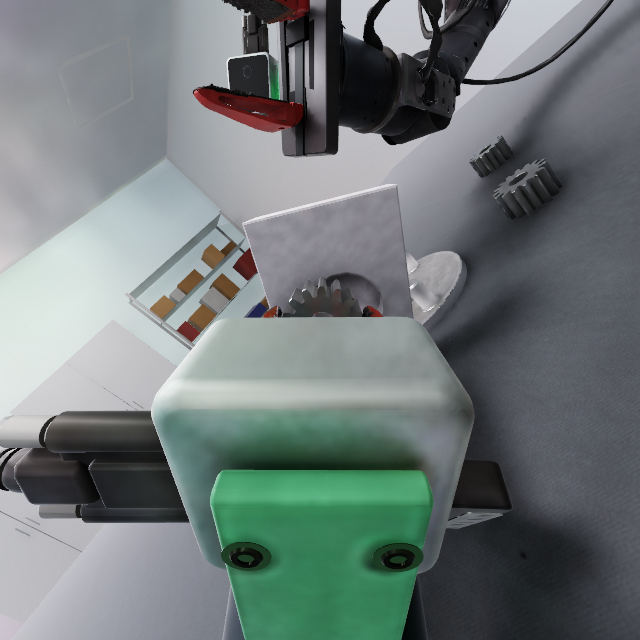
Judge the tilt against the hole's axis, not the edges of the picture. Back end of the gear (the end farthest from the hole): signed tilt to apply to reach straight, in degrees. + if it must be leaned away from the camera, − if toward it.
6°

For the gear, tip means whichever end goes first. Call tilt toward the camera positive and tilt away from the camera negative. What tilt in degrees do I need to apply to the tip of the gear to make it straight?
+6°

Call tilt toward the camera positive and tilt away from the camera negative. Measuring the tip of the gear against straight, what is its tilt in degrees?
-6°

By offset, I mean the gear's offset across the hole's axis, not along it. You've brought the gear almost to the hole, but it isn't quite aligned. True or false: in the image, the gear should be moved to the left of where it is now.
False

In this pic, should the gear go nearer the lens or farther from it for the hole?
Farther
